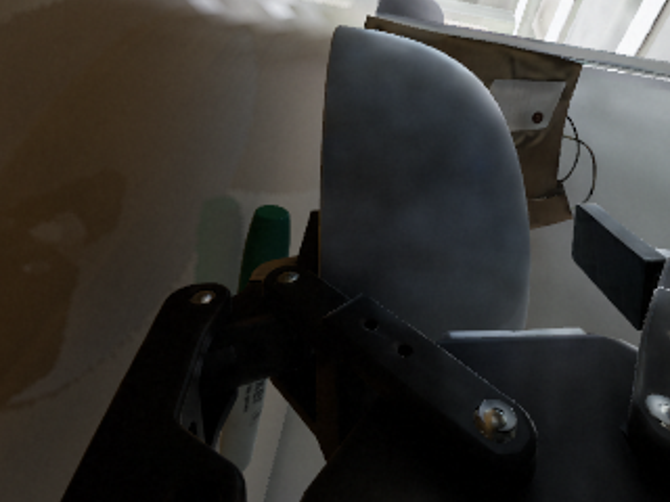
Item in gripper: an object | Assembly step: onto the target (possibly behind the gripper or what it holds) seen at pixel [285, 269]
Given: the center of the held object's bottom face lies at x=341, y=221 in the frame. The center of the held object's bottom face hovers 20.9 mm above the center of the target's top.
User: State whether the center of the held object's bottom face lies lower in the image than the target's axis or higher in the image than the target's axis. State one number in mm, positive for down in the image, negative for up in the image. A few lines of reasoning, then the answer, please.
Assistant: Leading end at x=341, y=221, target at x=285, y=269
Gap along the axis ≈ 20.9 mm
Pushed straight on, it lands at x=296, y=213
Its miss has a component of 57.1 px up in the image
Scale that way ≈ 2.35 px/mm
Offset = 57.1 / 2.35 = 24.3 mm
Answer: -24.3
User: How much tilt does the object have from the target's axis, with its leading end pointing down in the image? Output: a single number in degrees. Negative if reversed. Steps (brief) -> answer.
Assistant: Leading end at x=341, y=221
50 mm back along its center line: x=450, y=219
If it were straight, that would be at x=449, y=241
The difference has a component of 21.1 px up in the image
At about 2.27 px/mm, that's 21.1 / 2.27 = 9.3 mm
Its tail end leans asin(9.3 / 50) = 11° that way, so its leading end points down in the image
Answer: 11
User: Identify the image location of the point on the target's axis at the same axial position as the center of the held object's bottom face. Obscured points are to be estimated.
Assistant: x=330, y=277
